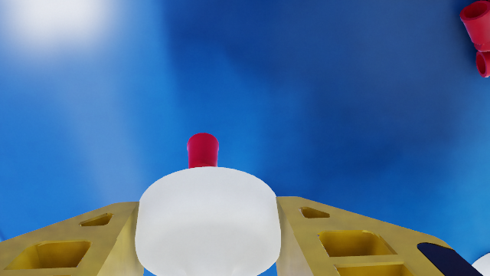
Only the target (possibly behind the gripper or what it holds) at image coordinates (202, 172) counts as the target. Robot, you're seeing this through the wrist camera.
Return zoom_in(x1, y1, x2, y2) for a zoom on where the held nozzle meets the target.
zoom_in(120, 66, 330, 276)
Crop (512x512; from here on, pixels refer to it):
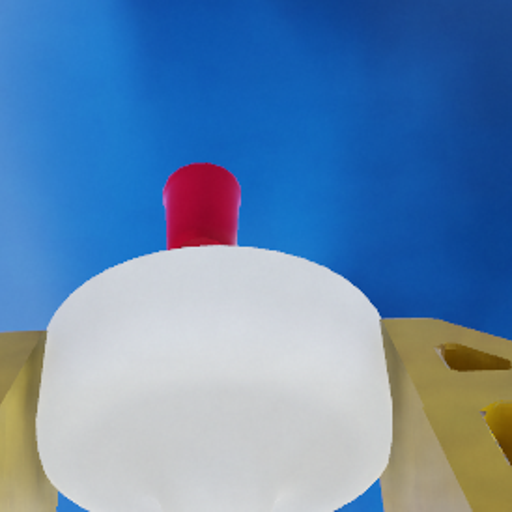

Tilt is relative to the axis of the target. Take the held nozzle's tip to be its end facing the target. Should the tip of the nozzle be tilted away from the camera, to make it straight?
Yes

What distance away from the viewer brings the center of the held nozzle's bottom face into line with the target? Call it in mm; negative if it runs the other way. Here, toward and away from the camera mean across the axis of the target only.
-0.4

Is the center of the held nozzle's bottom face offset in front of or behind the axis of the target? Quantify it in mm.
behind, 0.4 mm
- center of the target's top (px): (201, 258)
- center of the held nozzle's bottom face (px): (217, 353)
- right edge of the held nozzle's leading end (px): (386, 351)
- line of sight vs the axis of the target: 44°
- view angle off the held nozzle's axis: 55°
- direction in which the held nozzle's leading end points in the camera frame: [-0.05, -0.73, 0.68]
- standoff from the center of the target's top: 12.6 mm
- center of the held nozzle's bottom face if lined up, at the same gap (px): (200, 350)
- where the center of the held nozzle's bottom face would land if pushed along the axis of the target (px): (216, 261)
